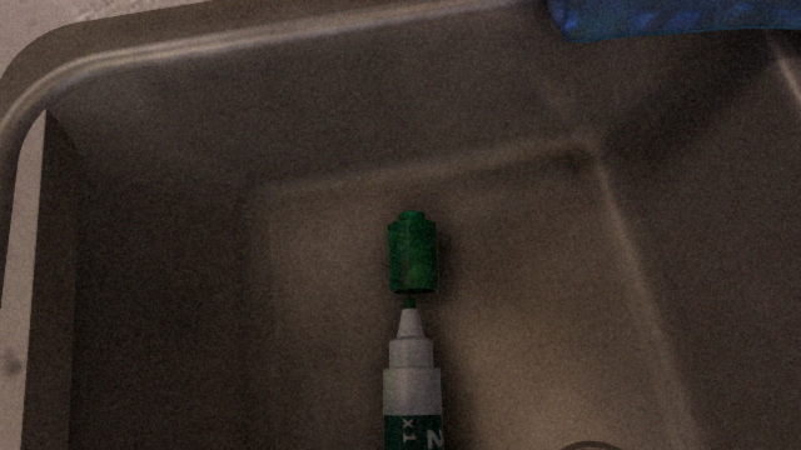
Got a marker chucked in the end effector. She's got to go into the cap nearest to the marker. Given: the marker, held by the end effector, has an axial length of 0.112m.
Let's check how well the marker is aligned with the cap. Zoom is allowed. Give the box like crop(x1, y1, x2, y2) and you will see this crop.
crop(330, 230, 480, 380)
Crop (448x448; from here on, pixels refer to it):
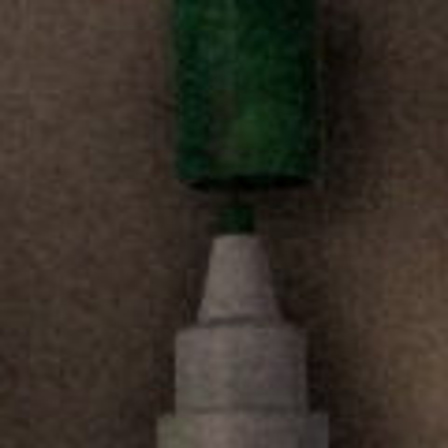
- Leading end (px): [236, 205]
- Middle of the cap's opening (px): [250, 183]
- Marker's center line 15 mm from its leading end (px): [240, 346]
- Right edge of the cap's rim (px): [313, 181]
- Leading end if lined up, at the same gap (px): [251, 207]
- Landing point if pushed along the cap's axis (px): [235, 181]
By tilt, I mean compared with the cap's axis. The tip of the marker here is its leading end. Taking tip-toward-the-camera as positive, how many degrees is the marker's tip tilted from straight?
-7 degrees
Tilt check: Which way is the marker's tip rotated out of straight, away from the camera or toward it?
The tip is rotated 7° away from the camera.
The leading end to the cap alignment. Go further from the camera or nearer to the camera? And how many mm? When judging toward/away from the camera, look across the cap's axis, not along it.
Hard to tell from this view: probably between 7.0 mm nearer and 7.0 mm further. I'd look again from closer, or from another side.
